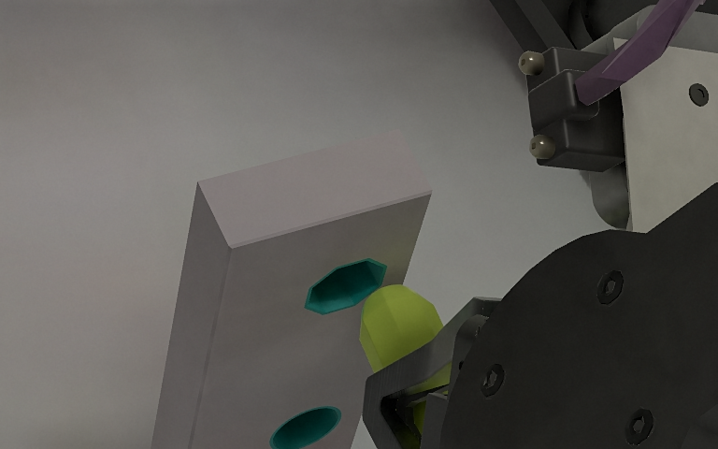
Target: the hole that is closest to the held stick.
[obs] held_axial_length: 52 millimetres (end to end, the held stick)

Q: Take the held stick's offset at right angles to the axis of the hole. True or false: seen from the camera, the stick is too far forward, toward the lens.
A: False
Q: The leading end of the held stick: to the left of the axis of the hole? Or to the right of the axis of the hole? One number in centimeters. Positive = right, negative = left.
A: 0.74
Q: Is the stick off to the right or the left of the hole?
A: It's off to the right.
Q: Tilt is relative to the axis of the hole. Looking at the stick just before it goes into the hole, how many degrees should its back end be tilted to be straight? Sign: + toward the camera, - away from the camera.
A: -11°
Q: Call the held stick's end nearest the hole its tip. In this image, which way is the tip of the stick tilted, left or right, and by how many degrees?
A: Right, 2 degrees
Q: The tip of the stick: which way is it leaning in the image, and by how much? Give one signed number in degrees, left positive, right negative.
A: -2°
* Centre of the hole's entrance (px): (345, 286)
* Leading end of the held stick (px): (387, 301)
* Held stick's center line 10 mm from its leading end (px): (400, 331)
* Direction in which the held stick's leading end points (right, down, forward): [-0.32, -0.70, 0.64]
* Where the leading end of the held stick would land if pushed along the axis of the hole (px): (379, 286)
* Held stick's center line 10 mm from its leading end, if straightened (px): (404, 334)
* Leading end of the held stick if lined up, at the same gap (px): (353, 302)
